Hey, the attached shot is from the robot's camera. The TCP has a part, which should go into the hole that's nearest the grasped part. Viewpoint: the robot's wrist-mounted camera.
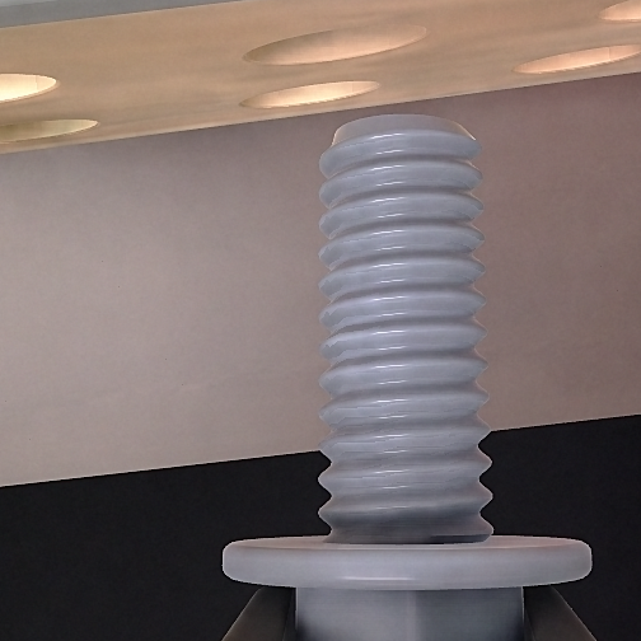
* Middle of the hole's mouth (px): [335, 45]
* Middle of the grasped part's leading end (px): [404, 133]
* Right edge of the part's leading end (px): [479, 132]
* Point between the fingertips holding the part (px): [405, 634]
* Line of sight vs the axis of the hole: 80°
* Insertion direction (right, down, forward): [-0.14, -0.99, 0.00]
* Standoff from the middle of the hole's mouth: 9.0 mm
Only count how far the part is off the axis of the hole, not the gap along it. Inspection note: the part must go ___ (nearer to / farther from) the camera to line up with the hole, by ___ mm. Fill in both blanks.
Nearer to, 3.5 mm
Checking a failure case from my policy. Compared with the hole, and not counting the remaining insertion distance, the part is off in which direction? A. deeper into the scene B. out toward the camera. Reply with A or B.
A
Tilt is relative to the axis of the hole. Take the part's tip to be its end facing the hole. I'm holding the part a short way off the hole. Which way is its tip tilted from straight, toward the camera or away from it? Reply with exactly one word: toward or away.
away
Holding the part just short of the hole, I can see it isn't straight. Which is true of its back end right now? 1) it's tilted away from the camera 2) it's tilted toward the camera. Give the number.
2
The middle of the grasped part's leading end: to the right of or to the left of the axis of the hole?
Right
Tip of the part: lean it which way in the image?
Left
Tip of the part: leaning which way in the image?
Right
